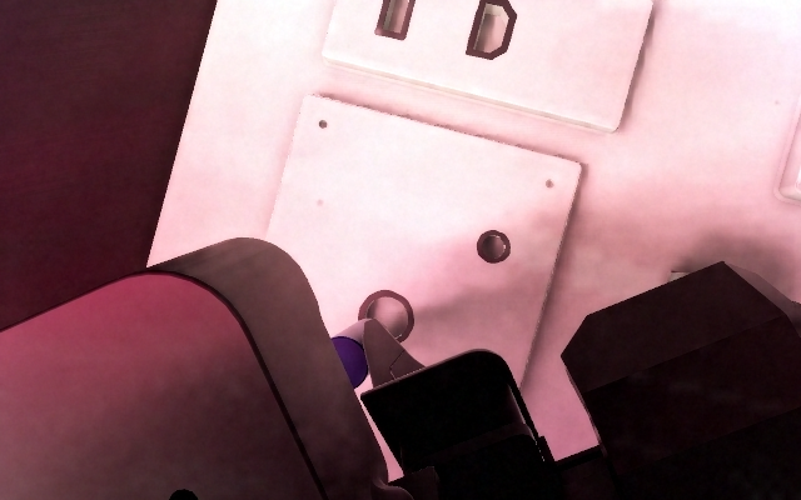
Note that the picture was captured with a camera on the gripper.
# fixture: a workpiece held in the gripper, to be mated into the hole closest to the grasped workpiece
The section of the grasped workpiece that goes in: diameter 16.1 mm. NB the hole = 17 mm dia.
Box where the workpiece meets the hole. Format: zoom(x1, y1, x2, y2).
zoom(290, 270, 420, 400)
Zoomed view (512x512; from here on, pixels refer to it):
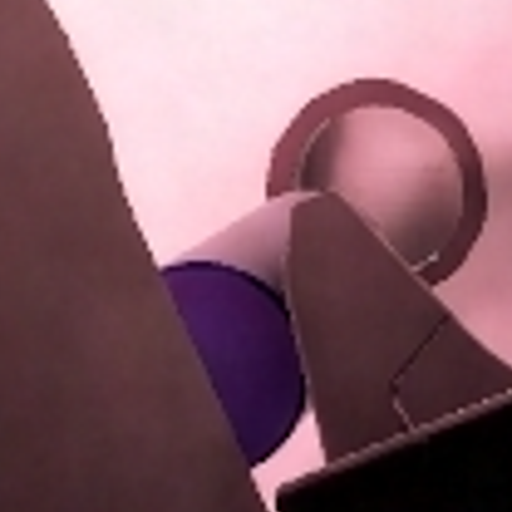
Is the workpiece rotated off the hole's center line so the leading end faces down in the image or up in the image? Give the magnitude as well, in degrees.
0°
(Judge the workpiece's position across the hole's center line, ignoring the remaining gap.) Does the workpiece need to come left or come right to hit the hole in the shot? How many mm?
Right, 4.0 mm
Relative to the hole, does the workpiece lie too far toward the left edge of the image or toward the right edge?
It lies too far toward the left edge.
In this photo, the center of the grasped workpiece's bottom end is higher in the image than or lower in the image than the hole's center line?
Lower
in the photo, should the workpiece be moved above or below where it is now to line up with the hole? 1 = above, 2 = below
1
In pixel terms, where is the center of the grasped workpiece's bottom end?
(310,277)
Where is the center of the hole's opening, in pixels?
(376,193)
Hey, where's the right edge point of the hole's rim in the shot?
(463,194)
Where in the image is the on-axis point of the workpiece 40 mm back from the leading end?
(223,348)
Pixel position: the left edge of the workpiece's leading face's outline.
(224,276)
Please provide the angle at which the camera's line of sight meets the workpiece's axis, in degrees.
12°
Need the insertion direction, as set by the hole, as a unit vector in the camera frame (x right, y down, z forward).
[0.10, 0.00, 0.99]
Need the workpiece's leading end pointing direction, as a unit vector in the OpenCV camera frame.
[0.12, 0.00, 0.99]
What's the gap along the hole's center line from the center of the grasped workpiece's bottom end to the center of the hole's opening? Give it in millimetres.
Can't tell exactly from nearly end-on: probably 0 to 26 mm. A side view would help.
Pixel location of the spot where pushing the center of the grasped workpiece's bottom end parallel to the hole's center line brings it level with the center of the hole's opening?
(336,254)
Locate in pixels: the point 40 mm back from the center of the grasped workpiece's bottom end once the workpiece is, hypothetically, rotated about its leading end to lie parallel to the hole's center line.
(231,348)
